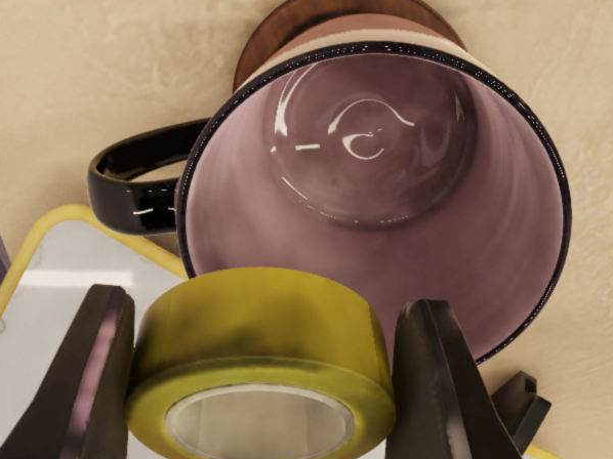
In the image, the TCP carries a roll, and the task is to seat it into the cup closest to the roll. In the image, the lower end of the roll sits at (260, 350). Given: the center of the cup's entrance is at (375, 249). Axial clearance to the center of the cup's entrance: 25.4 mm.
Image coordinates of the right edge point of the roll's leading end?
(381, 348)
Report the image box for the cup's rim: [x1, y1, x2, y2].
[187, 56, 559, 383]
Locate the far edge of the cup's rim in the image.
(349, 383)
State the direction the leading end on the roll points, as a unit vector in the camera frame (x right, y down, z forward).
[0.03, -0.64, 0.77]
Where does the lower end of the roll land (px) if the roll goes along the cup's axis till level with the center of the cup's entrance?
(280, 275)
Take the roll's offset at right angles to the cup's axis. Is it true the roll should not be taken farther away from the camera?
Yes
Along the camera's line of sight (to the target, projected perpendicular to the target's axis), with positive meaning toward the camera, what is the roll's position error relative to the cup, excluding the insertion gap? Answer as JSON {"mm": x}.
{"mm": -10}
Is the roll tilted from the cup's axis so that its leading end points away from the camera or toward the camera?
toward
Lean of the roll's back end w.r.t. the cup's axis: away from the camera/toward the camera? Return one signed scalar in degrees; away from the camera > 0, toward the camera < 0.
+12
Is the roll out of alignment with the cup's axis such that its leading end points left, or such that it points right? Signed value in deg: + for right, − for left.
-10
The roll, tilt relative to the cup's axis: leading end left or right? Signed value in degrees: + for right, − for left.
-10
